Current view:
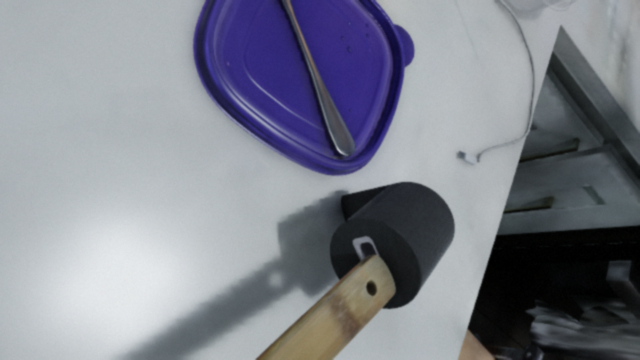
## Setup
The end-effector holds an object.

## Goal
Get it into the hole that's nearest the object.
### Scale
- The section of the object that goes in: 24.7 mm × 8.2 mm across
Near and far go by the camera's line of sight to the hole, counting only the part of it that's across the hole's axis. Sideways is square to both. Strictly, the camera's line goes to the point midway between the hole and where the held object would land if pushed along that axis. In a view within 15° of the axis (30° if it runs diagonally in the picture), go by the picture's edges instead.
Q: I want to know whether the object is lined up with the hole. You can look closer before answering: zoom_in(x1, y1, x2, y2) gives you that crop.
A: zoom_in(290, 180, 470, 360)
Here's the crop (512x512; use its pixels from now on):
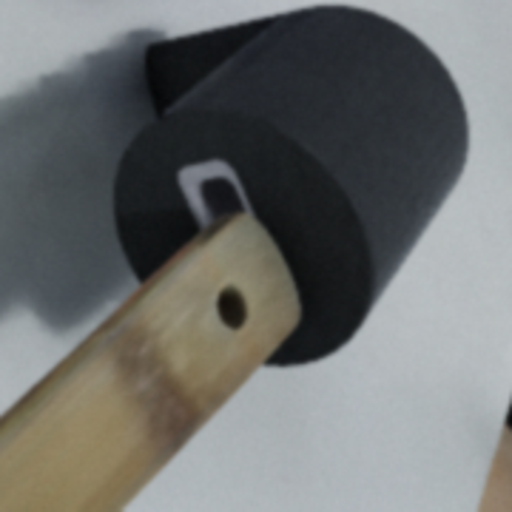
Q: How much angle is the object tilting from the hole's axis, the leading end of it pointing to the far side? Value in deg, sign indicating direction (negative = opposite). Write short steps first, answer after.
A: Leading end at (270, 257)
50 mm back along its center line: (114, 408)
If it were straight, that would be at (141, 407)
The difference has a component of 21.2 px to the far side
At about 4.13 px/mm, that's 21.2 / 4.13 = 5.1 mm
Its tail end leans asin(5.1 / 50) = 6° that way, so its leading end points to the near side
Answer: -6
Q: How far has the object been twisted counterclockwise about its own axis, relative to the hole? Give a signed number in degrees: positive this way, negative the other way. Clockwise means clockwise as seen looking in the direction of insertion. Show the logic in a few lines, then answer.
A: Across its leading end, its midline runs from (249, 218) to (290, 296)
Matched to the hole, that would run from (252, 217) to (287, 296)
So it's rolled about 5° counterclockwise
Answer: 5
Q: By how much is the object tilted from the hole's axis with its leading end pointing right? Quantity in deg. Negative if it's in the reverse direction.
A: 4
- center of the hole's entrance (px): (235, 241)
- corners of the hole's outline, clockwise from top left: (185, 184), (229, 174), (286, 299), (241, 306)
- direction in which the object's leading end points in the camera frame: [0.62, -0.35, 0.70]
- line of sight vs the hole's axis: 40°
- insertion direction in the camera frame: [0.53, -0.32, 0.78]
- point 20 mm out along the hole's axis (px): (187, 293)
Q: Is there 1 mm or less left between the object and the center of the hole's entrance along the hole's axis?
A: yes
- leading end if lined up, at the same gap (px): (233, 242)
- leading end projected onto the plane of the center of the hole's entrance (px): (271, 255)
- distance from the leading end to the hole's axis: 7.8 mm
